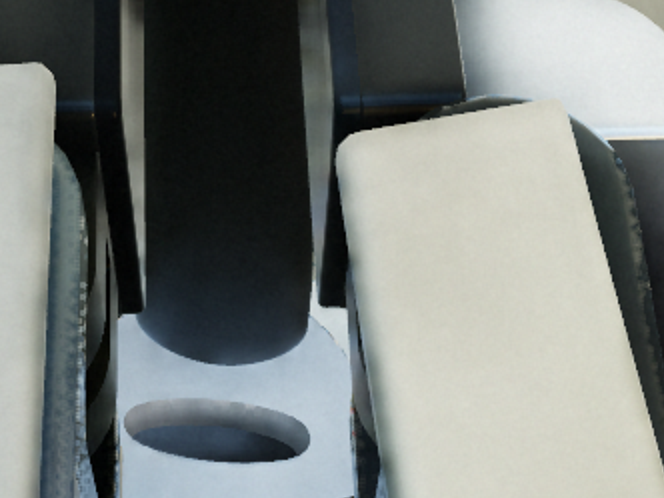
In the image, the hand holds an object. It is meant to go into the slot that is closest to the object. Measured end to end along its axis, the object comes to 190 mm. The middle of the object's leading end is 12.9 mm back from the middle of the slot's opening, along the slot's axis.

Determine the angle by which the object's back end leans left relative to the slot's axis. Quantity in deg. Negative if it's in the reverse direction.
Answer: 1
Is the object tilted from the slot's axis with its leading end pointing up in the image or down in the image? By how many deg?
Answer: Down, 11°
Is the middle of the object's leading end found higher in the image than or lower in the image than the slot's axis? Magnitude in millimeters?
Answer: Higher, 6.5 mm
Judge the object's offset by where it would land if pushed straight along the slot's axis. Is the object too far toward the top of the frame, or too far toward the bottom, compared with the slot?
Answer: Too far toward the top
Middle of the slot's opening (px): x=217, y=430
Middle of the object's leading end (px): x=220, y=357
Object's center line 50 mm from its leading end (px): x=224, y=134
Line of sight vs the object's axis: 23°
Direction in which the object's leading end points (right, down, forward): [-0.01, 0.47, 0.88]
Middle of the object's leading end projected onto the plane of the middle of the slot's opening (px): x=217, y=378
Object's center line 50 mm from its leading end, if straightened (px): x=234, y=238
